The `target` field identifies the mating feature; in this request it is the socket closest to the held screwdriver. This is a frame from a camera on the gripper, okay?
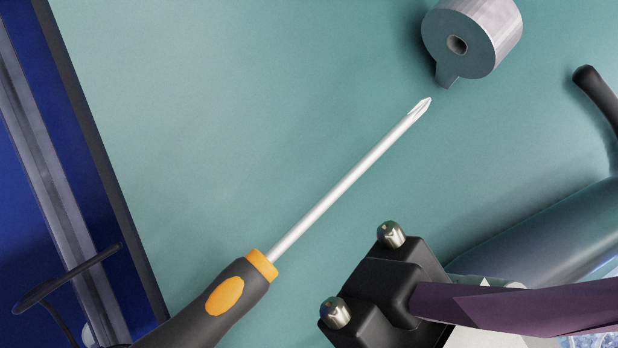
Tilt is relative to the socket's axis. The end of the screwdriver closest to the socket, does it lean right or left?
It leans right.

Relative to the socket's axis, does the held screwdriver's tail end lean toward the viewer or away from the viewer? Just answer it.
Away

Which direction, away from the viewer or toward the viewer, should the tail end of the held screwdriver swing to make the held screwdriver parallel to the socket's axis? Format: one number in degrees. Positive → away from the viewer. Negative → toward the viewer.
-6.1

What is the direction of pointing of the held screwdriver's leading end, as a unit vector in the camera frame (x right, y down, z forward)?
[0.70, -0.68, 0.23]

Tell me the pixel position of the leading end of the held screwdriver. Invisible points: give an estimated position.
[429, 98]

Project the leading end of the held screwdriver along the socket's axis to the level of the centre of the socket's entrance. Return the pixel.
[477, 44]

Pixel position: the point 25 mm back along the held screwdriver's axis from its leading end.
[381, 145]

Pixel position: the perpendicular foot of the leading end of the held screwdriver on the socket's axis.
[409, 96]

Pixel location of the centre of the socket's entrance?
[456, 45]

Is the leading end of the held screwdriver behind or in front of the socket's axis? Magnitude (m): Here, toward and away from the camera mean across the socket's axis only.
0.0079 m in front

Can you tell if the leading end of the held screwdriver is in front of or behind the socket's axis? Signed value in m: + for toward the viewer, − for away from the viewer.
0.0079
